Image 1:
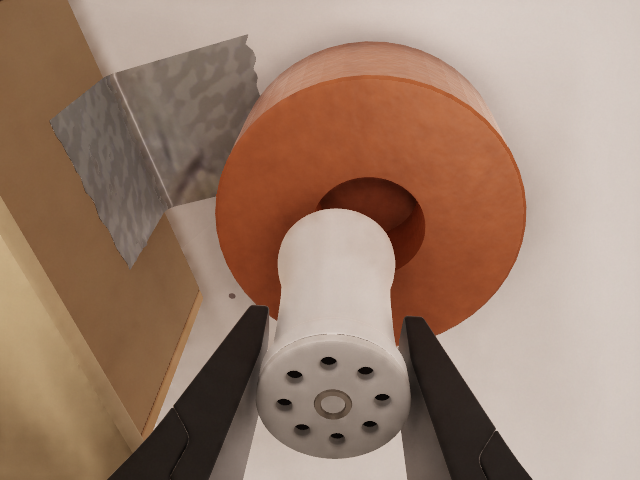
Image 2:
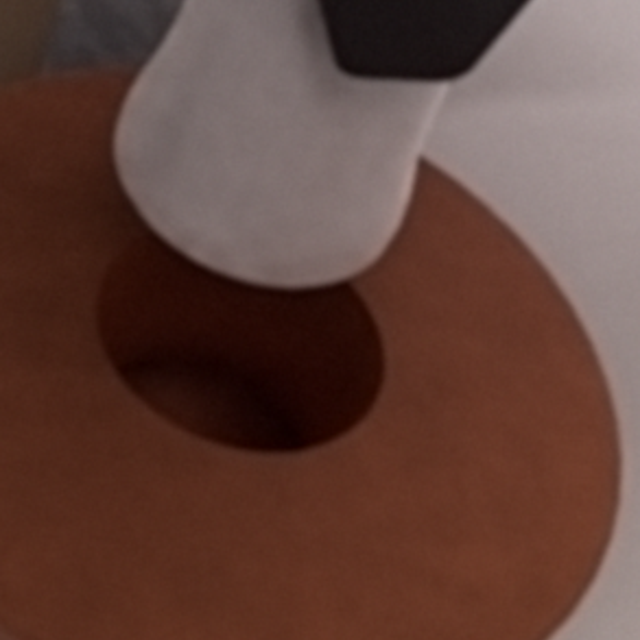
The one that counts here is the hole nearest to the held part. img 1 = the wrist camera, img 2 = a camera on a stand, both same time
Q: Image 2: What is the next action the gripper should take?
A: Swing the held part's rear end 2° to the left, pivoting on its leading end. Shift the held part 0.0048 m to the right and 0.0069 m toward the viewer. Then guide it straight in.
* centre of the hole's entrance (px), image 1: (368,229)
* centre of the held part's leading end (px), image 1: (336,257)
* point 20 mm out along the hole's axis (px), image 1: (368,267)
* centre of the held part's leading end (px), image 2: (253,182)
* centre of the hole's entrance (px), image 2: (243,328)
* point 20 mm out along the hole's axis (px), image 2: (299,195)
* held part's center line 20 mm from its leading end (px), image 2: (319,37)
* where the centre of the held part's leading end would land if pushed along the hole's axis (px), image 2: (219,269)
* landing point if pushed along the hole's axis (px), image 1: (338,232)

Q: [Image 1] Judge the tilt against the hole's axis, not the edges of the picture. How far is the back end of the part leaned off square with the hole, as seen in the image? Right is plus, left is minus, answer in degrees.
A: 2°

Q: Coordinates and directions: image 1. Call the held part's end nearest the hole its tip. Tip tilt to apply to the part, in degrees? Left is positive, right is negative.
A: -2°
